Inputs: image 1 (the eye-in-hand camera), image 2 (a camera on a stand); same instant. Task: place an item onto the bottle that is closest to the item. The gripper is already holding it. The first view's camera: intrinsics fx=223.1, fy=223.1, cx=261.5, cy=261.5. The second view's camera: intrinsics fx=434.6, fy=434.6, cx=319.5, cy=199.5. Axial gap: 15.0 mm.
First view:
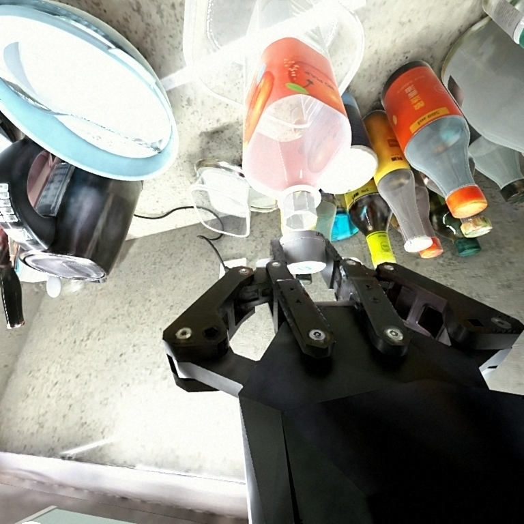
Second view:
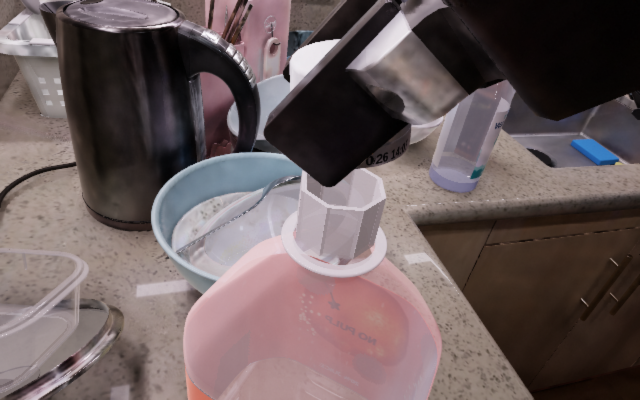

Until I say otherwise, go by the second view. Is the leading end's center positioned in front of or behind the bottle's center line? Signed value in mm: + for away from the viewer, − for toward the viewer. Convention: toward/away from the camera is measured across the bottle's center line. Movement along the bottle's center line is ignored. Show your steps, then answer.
The second view: leading end at (350, 138), bottle at (343, 183)
The first view: leading end at (301, 239), bottle at (299, 221)
Let g be the gap along the axis, d the offset away from the second view's camera, and s the offset to the right in the second view
s ≈ -0.4 mm
In the second view it looks 12.4 mm out along the axis: 0.83 g + 0.55 d = 12.4
In the first view it looks 0.1 mm across the axis (right is positive): -0.95 d + 0.32 s = 0.1
Solving: g = 15.1 mm, d = -0.2 mm
Answer: -0.2
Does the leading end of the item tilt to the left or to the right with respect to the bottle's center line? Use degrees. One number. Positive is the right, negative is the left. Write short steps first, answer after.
Leading end at (350, 138)
10 mm back along its center line: (351, 102)
If it were straight, that would be at (357, 103)
The difference has a component of 5.7 px to the left
At about 3.96 px/mm, that's 5.7 / 3.96 = 1.4 mm
Its rear end leans asin(1.4 / 10) = 8° that way, so its leading end points to the right
Answer: 8
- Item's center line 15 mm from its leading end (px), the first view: (303, 259)
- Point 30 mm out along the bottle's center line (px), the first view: (303, 257)
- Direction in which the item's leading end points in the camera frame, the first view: [-0.04, -0.96, 0.29]
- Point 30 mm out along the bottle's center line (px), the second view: (362, 84)
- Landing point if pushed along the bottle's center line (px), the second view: (341, 184)
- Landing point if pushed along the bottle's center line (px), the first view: (299, 221)
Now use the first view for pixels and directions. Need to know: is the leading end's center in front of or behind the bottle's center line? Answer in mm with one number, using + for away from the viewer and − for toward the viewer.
0.4
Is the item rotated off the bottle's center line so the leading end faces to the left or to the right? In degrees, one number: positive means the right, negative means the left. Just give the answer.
1
